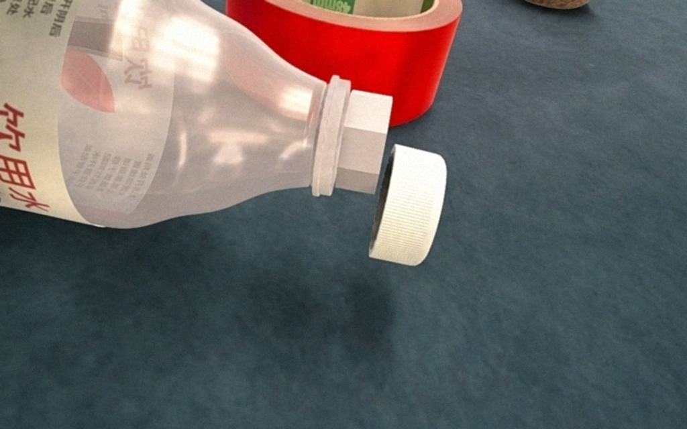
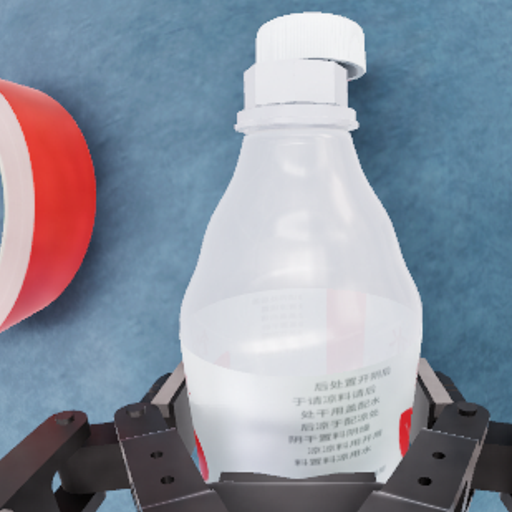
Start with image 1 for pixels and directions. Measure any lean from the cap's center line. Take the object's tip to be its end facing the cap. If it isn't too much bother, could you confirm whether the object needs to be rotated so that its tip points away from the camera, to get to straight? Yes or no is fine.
Yes
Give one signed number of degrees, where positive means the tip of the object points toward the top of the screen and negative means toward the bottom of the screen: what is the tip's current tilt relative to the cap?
3
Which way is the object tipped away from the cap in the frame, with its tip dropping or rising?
rising
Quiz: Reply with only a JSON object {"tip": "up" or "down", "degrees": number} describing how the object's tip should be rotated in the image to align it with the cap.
{"tip": "down", "degrees": 3}
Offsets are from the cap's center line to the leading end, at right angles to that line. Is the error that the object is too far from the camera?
No
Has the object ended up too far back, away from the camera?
No
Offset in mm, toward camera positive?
5.3 mm
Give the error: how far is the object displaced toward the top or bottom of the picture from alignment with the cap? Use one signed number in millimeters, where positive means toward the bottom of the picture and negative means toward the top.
-14.7 mm
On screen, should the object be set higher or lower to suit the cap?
lower
